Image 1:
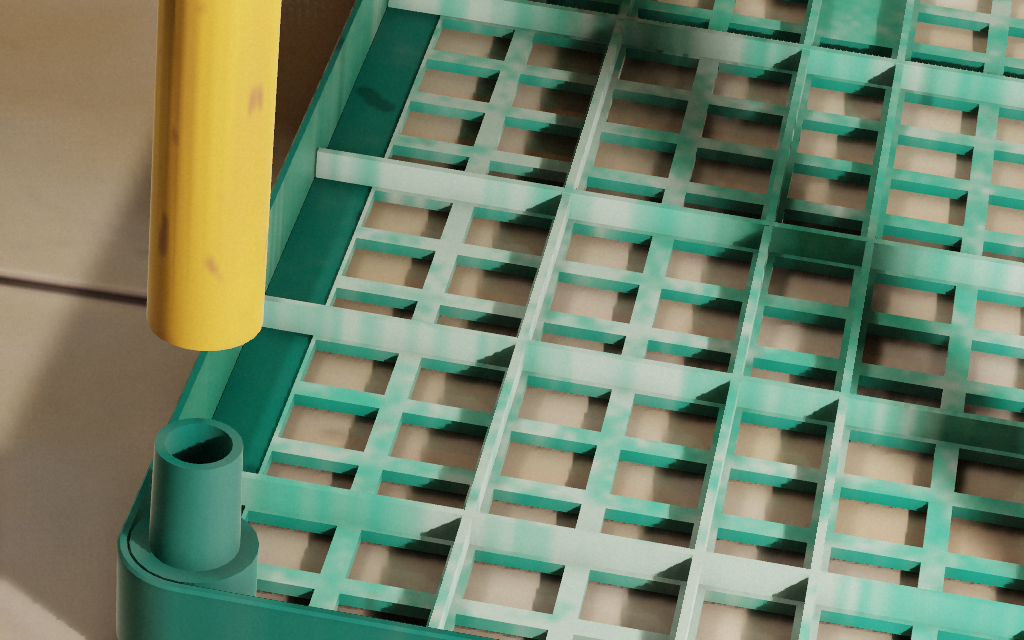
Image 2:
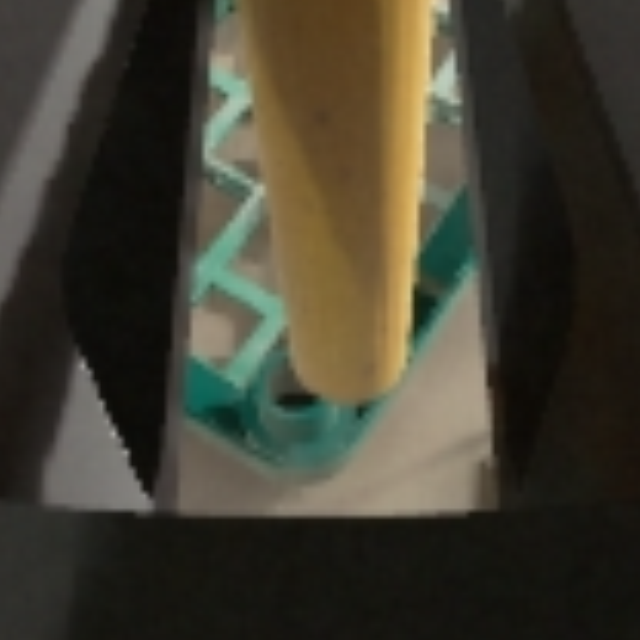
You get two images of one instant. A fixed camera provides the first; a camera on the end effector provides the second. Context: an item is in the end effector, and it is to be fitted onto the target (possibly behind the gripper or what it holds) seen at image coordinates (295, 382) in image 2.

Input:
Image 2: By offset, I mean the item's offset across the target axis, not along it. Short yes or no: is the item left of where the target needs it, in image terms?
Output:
No
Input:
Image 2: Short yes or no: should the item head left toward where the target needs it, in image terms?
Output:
Yes
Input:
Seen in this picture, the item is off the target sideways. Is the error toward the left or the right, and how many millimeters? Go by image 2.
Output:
Toward the right, 10 mm
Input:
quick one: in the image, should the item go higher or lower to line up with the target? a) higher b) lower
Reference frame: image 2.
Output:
a
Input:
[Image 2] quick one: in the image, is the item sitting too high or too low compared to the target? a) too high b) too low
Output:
b
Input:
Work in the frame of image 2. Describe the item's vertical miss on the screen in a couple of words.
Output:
Too far down
